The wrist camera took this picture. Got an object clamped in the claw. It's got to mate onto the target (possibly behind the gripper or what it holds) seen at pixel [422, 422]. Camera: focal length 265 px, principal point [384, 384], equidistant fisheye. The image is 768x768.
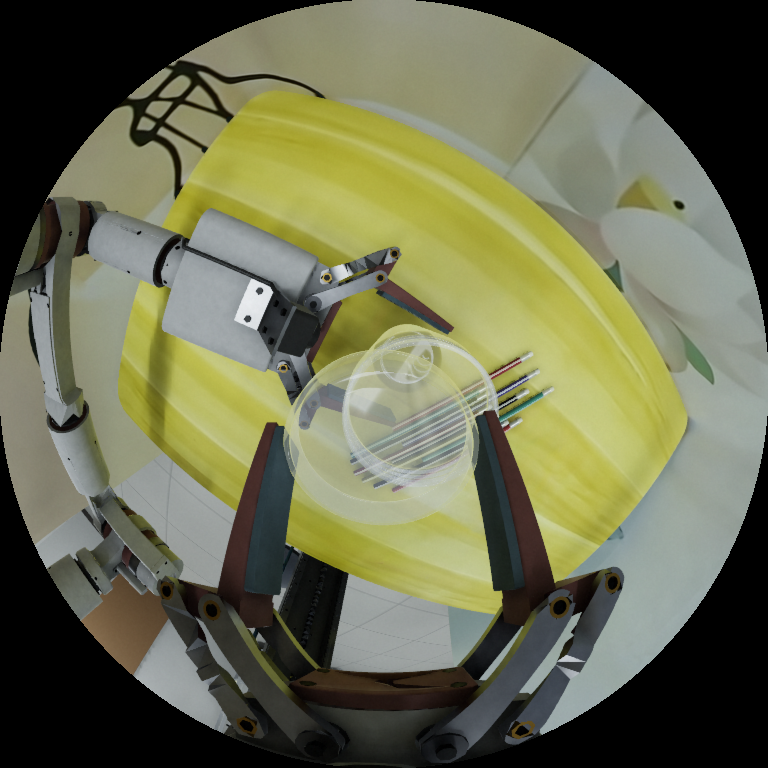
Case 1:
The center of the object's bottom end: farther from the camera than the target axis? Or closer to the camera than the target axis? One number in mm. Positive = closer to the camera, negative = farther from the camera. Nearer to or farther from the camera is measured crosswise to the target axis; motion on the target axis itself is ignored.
-4.6
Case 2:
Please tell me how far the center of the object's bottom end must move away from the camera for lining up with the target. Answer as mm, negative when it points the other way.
-4.6
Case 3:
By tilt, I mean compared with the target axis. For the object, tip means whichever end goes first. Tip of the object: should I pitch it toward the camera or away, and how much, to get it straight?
Away, 5°
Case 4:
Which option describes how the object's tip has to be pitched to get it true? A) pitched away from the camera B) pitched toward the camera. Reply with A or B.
A
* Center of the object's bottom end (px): [381, 439]
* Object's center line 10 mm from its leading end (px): [380, 453]
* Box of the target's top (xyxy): [341, 339, 498, 488]
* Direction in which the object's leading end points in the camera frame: [0.03, -0.32, 0.95]
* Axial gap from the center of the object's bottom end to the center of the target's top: 5.2 mm
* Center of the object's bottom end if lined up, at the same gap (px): [423, 427]
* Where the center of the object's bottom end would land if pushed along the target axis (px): [382, 433]
